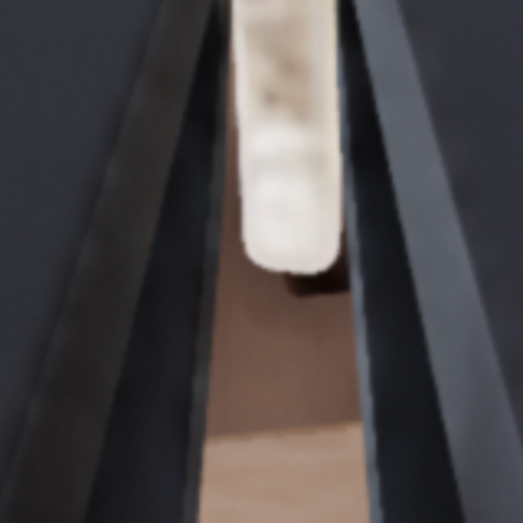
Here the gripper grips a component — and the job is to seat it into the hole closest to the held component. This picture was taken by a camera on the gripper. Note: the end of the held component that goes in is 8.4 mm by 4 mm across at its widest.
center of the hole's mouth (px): x=333, y=264
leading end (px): x=292, y=255
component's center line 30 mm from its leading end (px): x=287, y=28
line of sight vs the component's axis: 30 degrees
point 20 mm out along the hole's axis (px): x=305, y=151
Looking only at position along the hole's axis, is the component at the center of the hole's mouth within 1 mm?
no
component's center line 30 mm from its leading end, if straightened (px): x=235, y=47
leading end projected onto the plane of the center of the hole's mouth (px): x=321, y=361
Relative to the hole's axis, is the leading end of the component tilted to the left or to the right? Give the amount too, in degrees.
left, 8 degrees
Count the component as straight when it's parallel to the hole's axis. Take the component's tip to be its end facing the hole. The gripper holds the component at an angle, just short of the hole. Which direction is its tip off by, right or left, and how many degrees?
Left, 8 degrees
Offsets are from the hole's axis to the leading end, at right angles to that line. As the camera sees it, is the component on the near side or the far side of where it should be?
the near side
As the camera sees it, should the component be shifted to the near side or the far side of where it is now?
the far side
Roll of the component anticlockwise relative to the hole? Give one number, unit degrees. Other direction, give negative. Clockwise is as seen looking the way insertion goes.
-8
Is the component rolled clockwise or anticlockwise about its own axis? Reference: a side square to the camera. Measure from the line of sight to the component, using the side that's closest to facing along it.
clockwise
